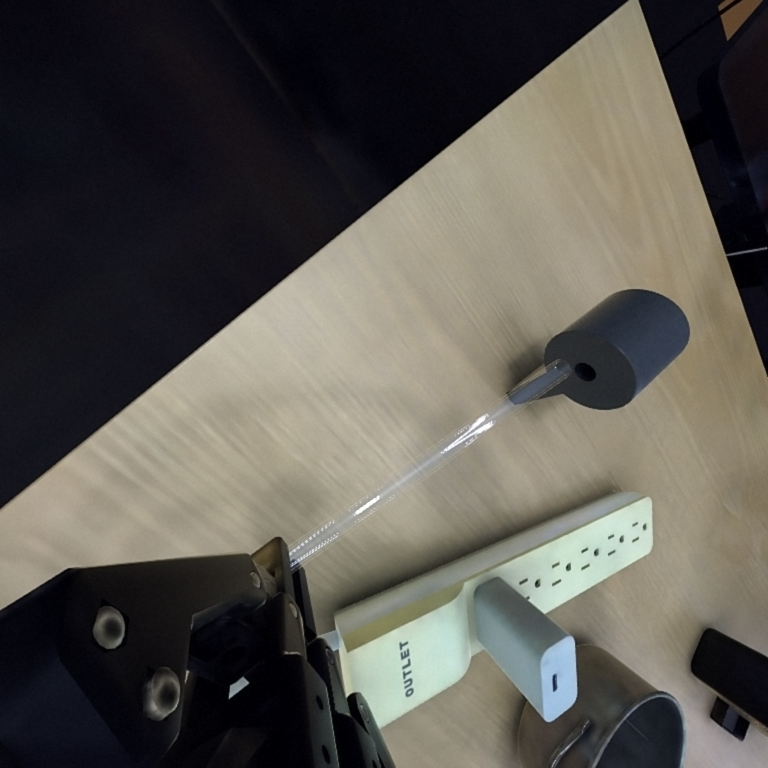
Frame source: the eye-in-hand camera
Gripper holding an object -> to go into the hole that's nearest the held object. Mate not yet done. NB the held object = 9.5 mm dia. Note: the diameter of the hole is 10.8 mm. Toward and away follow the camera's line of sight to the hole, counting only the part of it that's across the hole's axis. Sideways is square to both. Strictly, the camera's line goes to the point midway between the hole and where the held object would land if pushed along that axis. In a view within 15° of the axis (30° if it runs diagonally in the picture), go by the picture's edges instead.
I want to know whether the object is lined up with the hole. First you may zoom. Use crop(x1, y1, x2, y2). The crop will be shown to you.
crop(490, 300, 610, 420)
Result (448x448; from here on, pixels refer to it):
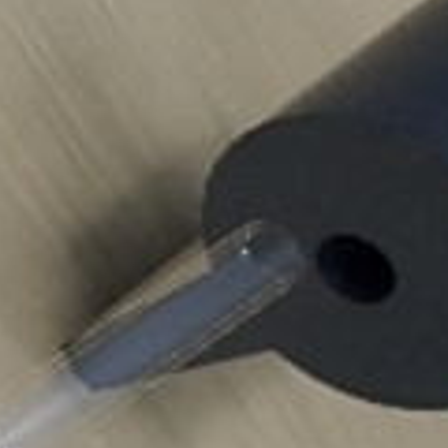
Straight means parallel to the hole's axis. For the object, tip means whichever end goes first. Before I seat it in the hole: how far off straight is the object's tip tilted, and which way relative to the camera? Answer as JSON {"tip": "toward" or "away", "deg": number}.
{"tip": "toward", "deg": 6}
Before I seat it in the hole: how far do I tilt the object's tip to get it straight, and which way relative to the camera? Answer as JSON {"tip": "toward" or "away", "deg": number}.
{"tip": "away", "deg": 6}
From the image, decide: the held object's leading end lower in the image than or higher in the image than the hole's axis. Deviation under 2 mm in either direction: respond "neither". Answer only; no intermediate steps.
higher
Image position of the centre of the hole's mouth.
(354, 269)
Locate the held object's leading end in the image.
(273, 251)
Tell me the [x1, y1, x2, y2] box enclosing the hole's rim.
[315, 234, 396, 303]
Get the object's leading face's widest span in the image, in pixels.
76
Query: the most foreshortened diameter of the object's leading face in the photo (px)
47
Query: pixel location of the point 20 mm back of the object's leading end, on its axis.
(159, 331)
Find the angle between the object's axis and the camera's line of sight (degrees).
54
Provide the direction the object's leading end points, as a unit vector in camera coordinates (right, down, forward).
[0.83, -0.52, 0.20]
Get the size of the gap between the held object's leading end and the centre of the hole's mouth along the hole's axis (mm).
10.3
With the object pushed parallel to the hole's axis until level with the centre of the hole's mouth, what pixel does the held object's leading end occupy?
(321, 212)
